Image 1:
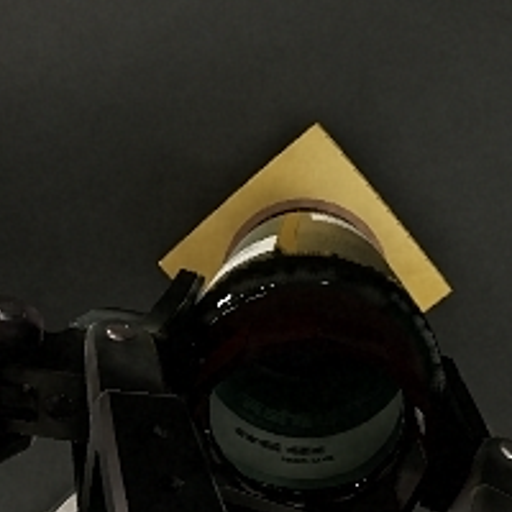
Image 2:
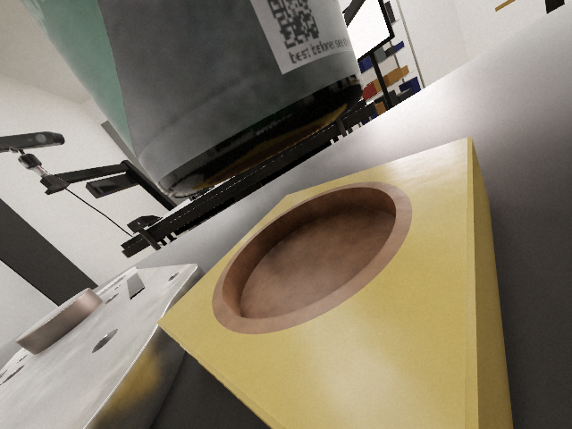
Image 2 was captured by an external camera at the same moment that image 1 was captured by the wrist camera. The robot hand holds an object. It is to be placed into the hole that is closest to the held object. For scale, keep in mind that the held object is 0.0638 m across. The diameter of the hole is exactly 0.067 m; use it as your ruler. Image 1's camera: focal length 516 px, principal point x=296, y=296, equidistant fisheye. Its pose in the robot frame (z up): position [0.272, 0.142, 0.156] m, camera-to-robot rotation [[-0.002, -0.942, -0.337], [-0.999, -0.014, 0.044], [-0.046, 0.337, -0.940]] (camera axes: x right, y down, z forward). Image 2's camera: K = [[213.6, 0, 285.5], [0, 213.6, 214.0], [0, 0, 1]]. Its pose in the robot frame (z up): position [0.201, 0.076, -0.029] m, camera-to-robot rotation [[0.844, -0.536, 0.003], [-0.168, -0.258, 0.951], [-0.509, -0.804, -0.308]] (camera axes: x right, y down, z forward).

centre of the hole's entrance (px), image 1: x=305, y=281
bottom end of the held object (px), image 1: x=306, y=293
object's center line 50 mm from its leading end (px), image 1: x=306, y=338
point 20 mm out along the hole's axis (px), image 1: x=303, y=296
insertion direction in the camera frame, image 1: [0.05, -0.34, 0.94]
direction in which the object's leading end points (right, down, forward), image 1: [0.02, -0.27, 0.96]
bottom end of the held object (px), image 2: x=266, y=151
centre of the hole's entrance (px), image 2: x=299, y=237
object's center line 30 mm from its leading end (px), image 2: x=213, y=49
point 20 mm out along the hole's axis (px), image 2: x=270, y=192
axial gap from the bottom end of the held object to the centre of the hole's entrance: 32 mm
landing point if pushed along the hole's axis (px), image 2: x=313, y=230
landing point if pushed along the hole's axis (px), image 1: x=308, y=269
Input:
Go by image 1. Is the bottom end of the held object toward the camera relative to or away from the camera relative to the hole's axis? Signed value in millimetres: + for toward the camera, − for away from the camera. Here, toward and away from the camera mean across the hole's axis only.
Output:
+6
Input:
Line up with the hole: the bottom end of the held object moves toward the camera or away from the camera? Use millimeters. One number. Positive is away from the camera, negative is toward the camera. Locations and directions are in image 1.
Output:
+6
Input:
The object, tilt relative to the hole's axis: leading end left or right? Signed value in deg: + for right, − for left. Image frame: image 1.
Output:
-1
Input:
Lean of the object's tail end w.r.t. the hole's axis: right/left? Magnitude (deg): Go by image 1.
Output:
right, 1°
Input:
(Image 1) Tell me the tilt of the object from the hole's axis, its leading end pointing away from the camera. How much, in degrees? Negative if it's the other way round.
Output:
+4
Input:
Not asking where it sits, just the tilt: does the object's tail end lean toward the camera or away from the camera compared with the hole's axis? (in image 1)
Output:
toward
